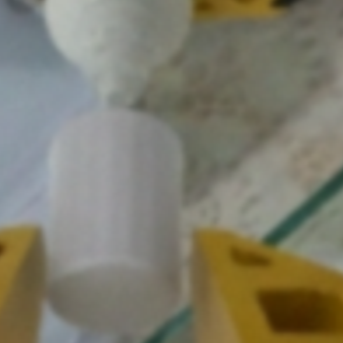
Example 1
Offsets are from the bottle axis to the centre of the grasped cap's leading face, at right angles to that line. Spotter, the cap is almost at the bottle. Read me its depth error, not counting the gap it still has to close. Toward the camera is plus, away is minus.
+1.7 mm
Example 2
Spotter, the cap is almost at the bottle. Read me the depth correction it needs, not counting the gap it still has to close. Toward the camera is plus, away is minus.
-1.7 mm
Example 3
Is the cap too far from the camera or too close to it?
Too close to the camera, by 1.7 mm.
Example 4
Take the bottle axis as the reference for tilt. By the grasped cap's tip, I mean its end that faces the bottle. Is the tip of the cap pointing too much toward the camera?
Yes
